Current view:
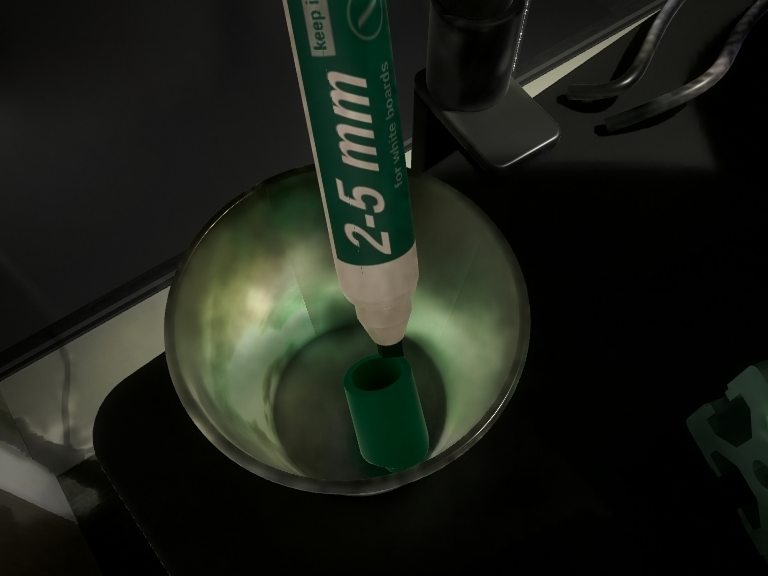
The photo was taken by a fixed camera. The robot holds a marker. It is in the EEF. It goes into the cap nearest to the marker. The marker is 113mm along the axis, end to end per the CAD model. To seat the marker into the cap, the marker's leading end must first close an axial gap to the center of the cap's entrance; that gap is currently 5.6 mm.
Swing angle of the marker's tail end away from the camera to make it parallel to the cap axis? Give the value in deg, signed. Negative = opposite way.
6
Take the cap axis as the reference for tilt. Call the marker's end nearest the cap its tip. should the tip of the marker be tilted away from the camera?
no
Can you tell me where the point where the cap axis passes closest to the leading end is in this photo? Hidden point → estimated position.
(371, 354)
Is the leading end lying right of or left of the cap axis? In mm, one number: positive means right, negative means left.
4.9
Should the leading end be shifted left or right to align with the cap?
Left
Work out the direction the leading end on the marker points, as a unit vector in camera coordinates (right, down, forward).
[0.13, 0.81, 0.57]
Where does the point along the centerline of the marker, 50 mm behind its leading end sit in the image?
(362, 153)
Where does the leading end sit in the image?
(394, 356)
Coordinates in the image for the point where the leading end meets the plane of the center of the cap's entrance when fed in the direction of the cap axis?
(399, 376)
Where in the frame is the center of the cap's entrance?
(376, 373)
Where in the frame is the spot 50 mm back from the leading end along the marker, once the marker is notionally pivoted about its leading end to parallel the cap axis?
(338, 149)
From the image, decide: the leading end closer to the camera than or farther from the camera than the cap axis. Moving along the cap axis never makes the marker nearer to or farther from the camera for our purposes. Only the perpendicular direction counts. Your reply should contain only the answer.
Closer
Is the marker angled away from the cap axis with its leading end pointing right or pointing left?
Left
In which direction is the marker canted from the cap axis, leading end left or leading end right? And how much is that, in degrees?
Left, 5°
